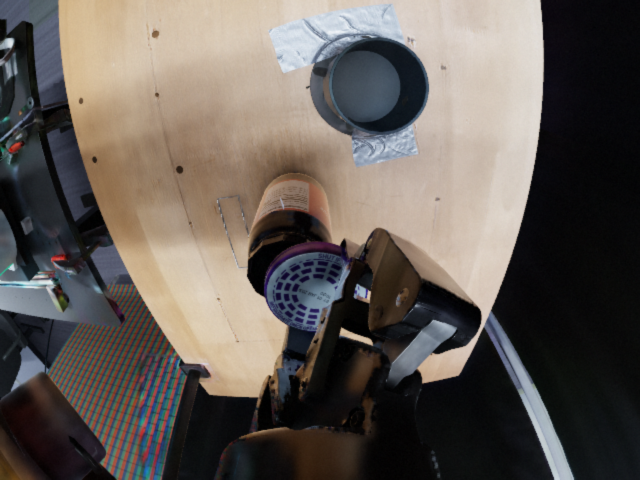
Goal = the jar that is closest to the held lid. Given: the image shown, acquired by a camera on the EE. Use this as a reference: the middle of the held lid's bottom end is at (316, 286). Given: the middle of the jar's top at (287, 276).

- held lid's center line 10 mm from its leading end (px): (316, 296)
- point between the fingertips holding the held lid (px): (328, 283)
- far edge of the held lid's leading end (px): (313, 324)
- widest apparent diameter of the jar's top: 83 px
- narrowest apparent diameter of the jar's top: 63 px
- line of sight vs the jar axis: 40°
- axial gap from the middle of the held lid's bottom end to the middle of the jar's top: 19 mm
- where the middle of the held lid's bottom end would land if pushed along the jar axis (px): (315, 269)
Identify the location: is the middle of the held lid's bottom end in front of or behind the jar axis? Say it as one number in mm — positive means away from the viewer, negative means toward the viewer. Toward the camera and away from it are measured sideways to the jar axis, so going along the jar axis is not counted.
-7
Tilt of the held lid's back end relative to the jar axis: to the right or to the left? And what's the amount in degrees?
0°
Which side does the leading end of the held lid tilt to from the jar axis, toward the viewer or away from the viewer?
away
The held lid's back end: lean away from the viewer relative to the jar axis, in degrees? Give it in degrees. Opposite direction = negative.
-6
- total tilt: 6°
